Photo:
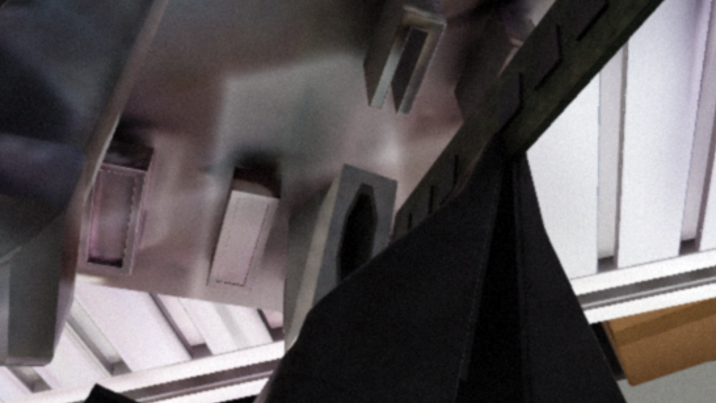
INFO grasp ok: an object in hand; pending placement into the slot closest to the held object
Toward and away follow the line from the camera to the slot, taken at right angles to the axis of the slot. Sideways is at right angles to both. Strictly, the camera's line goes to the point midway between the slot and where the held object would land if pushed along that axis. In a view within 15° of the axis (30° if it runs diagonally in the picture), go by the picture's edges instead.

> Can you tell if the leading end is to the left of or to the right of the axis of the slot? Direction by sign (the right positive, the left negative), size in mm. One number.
11.5
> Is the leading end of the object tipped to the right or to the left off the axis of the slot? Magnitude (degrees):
left, 1 degree
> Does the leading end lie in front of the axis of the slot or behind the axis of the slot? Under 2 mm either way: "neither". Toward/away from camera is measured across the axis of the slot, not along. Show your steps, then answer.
Leading end at (391, 256), slot at (357, 240)
Gap along the axis ≈ 14.2 mm
Pushed straight in, it lands at (376, 277)
Its miss has a component of 18.4 px toward the viewer
Scale that way ≈ 2.69 px/mm
Offset = 18.4 / 2.69 = 6.8 mm
Answer: in front
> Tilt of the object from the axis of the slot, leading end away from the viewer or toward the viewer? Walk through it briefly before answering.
If it were straight, the object would be seen about 34° from end-on
It's seen about 38° from end-on
Its rear end leans 38 - 34 = 4° away from the viewer, so its leading end points toward the viewer
Answer: toward
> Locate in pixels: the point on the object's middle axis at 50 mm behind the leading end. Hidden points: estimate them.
(473, 156)
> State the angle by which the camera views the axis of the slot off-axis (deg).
34 degrees
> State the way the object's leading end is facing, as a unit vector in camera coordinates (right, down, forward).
[-0.42, 0.55, 0.73]
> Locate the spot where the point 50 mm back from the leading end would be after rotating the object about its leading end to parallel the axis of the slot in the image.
(466, 162)
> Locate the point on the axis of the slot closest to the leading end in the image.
(371, 219)
